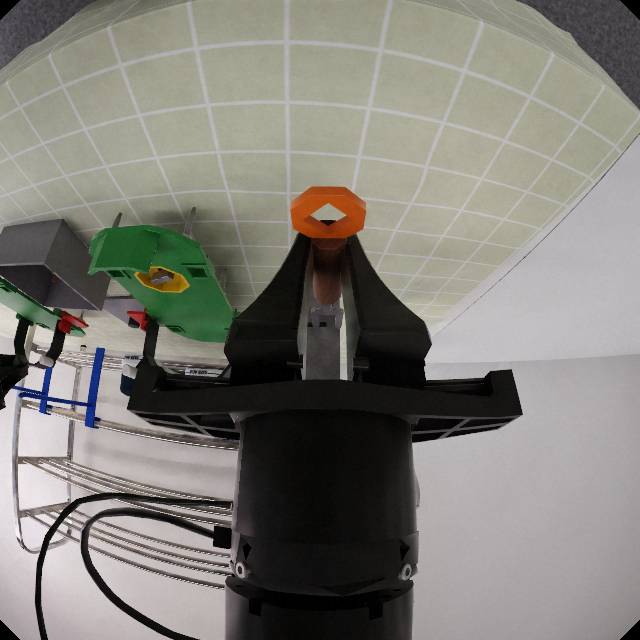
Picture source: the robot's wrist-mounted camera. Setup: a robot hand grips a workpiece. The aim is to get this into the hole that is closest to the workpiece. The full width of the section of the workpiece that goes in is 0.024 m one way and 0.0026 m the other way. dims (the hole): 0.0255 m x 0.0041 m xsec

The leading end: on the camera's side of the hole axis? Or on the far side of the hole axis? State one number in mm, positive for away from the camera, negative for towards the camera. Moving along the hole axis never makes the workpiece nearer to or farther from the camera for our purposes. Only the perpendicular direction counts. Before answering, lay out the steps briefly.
Leading end at x=327, y=328, hole at x=311, y=324
Gap along the axis ≈ 1.2 mm
Pushed straight in, it lands at x=327, y=328
Its miss has a component of 6.0 px towards the camera
Scale that way ≈ 1.09 px/mm
Offset = 6.0 / 1.09 = 5.5 mm
So: -5.5
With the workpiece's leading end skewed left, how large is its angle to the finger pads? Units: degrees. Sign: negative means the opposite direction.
-1
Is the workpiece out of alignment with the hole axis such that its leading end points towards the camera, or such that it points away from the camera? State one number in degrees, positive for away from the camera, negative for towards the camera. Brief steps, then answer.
If it were straight, the workpiece would be seen about 19° from end-on
It's seen about 18° from end-on
Its rear end leans 19 - 18 = 1° towards the camera, so its leading end points away from the camera
So: 1
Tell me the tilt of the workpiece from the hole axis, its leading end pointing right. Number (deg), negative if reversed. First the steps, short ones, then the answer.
Leading end at x=327, y=328
50 mm back along its center line: x=327, y=306
If it were straight, that would be at x=325, y=305
The difference has a component of 1.4 px right
At about 1.42 px/mm, that's 1.4 / 1.42 = 1.0 mm
Its rear end leans asin(1.0 / 50) = 1° that way, so its leading end points left
So: -1
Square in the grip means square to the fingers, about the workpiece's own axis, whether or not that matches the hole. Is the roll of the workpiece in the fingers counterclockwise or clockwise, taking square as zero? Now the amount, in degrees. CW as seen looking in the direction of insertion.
0°
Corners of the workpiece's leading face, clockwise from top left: x=314, y=326, x=340, y=326, x=340, y=329, x=314, y=329
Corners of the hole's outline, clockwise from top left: x=297, y=322, x=326, y=322, x=326, y=326, x=297, y=326
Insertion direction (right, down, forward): [0.04, 0.35, 0.94]
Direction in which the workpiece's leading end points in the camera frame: [0.02, 0.33, 0.94]
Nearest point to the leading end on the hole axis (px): x=311, y=324
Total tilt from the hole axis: 1°
